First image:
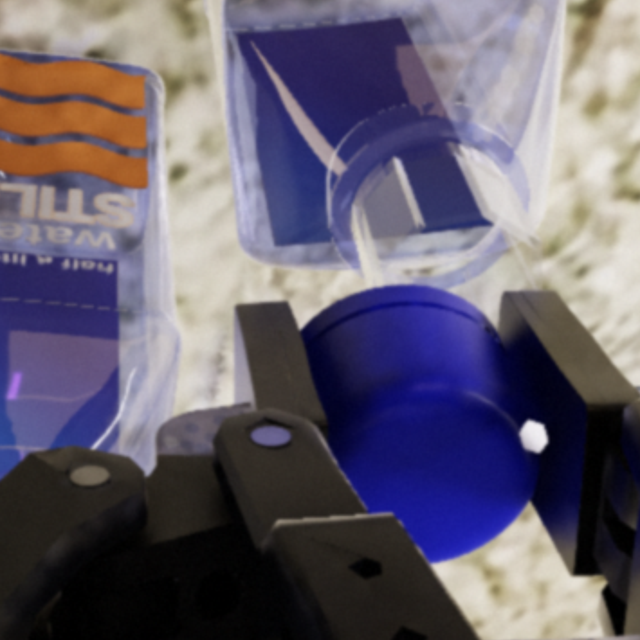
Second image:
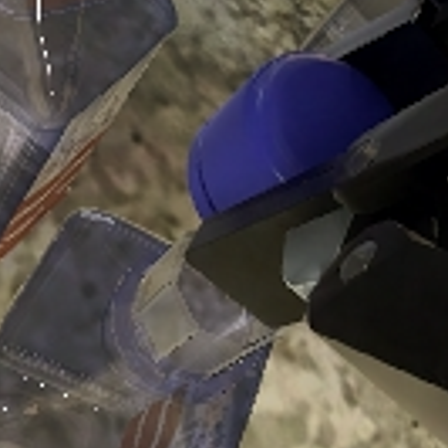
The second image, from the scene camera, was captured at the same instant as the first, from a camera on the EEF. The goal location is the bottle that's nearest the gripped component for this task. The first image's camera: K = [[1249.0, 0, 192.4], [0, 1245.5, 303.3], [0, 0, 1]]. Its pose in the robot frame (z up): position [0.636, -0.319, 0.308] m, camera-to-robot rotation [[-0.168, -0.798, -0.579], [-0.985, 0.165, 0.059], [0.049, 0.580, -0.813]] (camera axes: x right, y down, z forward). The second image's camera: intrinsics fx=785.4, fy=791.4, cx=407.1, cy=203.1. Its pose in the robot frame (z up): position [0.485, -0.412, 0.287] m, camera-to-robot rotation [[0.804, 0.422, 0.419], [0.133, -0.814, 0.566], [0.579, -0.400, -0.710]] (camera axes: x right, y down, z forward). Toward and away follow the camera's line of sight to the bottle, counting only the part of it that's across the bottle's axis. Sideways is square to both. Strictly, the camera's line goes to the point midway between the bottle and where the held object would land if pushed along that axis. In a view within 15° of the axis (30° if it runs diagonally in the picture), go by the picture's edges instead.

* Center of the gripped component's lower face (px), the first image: (391, 379)
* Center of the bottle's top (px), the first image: (458, 285)
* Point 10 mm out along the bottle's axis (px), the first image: (474, 326)
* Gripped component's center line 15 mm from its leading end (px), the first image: (411, 449)
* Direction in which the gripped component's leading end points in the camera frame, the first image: [-0.04, -0.55, 0.83]
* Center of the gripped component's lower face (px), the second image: (271, 186)
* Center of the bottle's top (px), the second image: (238, 283)
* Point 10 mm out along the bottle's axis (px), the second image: (262, 264)
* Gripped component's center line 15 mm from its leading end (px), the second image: (315, 149)
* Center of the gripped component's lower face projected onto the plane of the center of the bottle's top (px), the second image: (237, 217)
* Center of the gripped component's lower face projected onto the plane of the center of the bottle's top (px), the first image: (374, 319)

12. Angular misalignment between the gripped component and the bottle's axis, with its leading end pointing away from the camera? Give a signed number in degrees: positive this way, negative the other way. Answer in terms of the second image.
-1

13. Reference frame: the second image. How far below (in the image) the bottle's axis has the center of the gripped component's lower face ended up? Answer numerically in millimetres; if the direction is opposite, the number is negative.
-9

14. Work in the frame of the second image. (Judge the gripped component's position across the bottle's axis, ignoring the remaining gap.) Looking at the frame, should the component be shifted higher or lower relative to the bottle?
Lower

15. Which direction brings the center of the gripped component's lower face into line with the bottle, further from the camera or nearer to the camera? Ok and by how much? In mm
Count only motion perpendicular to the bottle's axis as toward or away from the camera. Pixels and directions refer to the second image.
9 mm nearer

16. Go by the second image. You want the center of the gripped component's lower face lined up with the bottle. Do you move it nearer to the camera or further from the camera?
Nearer

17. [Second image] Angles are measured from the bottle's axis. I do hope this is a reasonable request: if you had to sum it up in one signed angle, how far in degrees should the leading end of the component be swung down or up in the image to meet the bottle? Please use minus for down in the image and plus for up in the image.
-2°

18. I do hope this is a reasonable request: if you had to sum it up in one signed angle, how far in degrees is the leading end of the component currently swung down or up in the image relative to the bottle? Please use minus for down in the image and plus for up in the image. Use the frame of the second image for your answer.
+2°

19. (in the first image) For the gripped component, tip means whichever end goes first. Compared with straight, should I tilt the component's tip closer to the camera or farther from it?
Closer to the camera.

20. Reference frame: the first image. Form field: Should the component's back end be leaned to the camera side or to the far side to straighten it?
The back end should be leaned 2° to the far side.
